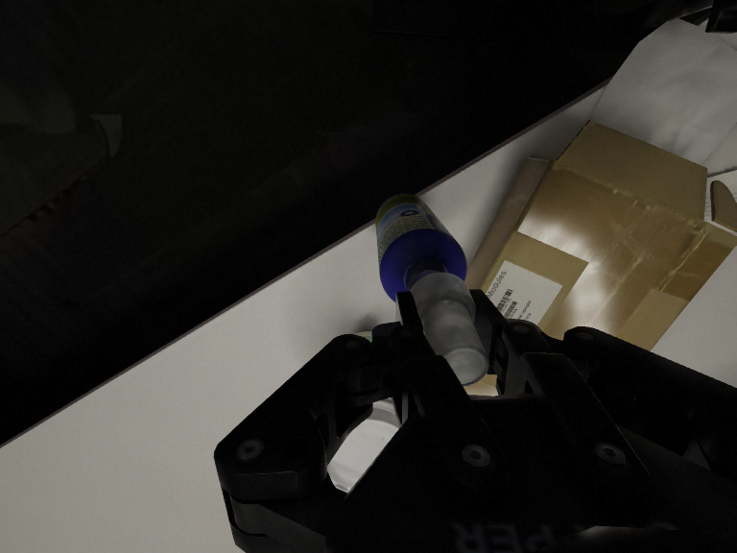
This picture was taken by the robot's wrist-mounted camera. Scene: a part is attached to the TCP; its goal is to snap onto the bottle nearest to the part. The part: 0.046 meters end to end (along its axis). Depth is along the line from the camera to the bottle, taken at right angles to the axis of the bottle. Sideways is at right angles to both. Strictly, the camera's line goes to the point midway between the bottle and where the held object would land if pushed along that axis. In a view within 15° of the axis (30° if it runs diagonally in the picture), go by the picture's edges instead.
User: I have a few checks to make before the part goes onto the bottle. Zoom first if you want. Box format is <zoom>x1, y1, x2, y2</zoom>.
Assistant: <zoom>340, 190, 530, 380</zoom>
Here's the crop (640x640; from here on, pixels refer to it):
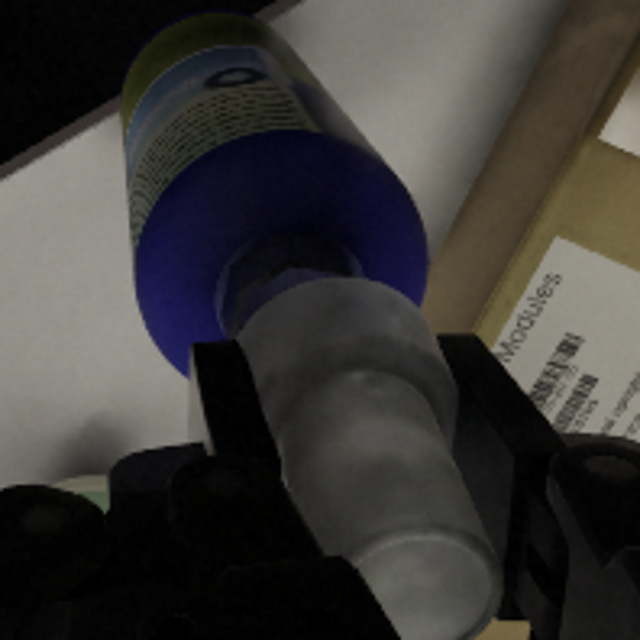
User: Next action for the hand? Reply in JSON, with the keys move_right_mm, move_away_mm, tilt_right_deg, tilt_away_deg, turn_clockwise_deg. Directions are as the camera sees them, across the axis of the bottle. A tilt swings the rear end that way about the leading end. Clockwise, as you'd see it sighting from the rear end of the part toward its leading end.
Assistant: {"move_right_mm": -1.5, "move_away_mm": 2.7, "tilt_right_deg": 2, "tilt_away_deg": -6, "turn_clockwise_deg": 0}
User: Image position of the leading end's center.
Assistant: [331, 368]
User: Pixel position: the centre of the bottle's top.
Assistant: [303, 327]
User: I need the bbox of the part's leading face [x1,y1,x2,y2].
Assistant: [227, 275, 436, 454]
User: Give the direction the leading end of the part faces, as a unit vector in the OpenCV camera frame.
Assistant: [-0.02, -0.48, 0.88]
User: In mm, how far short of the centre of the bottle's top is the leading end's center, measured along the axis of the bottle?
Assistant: 21 mm
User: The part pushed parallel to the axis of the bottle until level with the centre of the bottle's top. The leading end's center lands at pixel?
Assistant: [305, 309]
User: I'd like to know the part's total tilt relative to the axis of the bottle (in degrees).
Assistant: 6.7
